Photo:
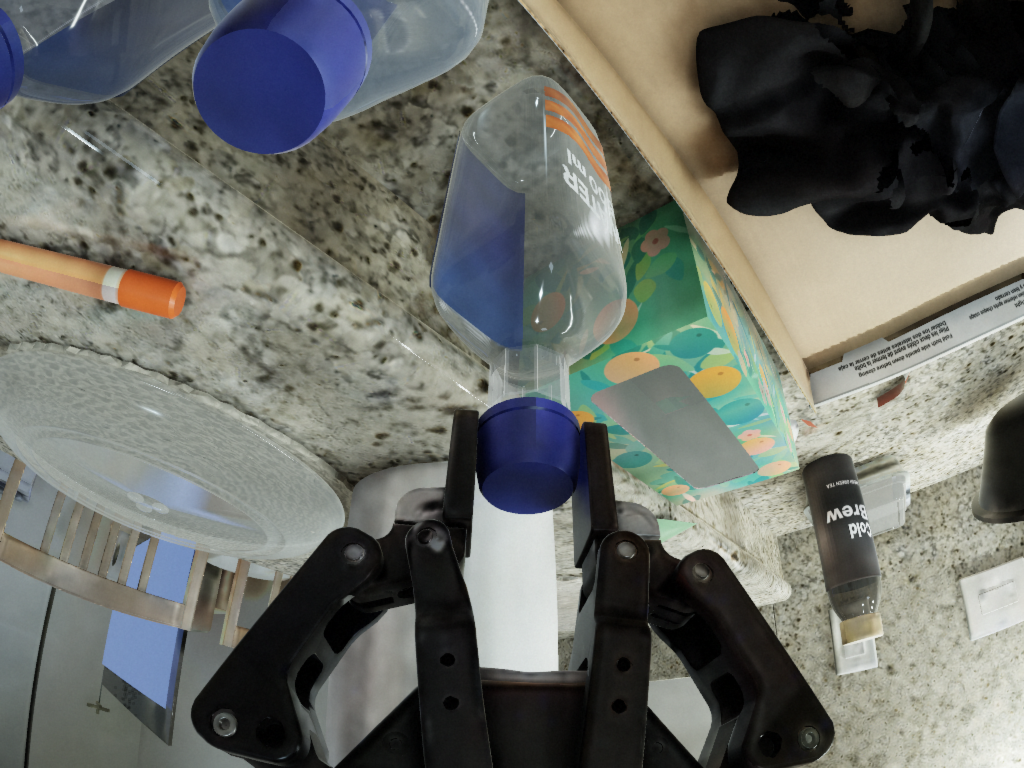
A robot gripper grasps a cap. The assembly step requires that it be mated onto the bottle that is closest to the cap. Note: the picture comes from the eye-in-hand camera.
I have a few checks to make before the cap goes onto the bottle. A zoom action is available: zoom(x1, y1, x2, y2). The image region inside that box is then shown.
zoom(420, 320, 630, 530)
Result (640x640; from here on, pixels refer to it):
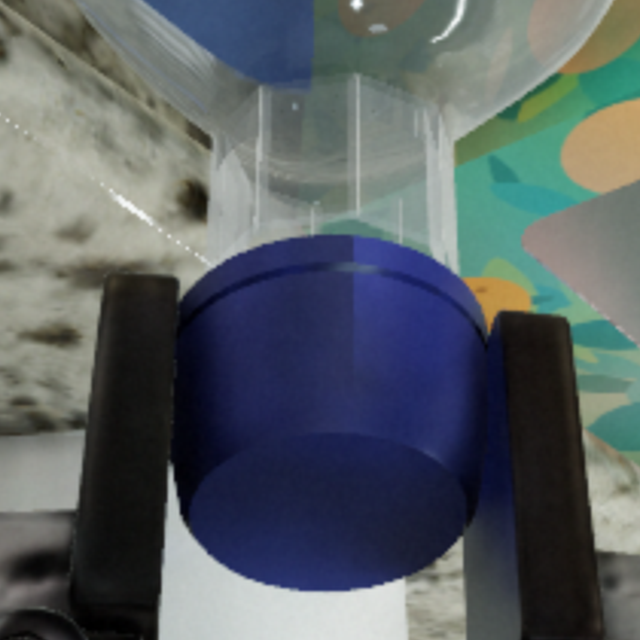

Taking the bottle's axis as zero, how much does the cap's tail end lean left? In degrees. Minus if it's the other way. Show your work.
Leading end at (327, 340)
20 mm back along its center line: (329, 504)
If it were straight, that would be at (325, 526)
The difference has a component of 3.6 px right
At about 10.91 px/mm, that's 3.6 / 10.91 = 0.3 mm
Its tail end leans asin(0.3 / 20) = 1° that way, so its leading end points left
So: -1

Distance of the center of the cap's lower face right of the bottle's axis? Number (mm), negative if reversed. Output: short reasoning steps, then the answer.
Leading end at (327, 340), bottle at (332, 282)
Gap along the axis ≈ 6.9 mm
Pushed straight on, it lands at (327, 281)
Its miss has a component of 5.0 px left
Scale that way ≈ 9.88 px/mm
Offset = 5.0 / 9.88 = 0.5 mm
So: -0.5

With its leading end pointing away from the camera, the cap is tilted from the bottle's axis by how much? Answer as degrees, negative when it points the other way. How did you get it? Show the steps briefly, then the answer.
If it were straight, the cap would be seen about 60° from end-on
It's seen about 48° from end-on
Its tail end leans 60 - 48 = 12° closer to the camera, so its leading end points farther from the camera
So: 12
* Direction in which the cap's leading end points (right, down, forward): [0.01, -0.68, 0.73]
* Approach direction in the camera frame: [0.02, -0.82, 0.57]
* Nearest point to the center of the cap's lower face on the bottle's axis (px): (332, 341)
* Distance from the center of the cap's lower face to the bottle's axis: 0.5 mm
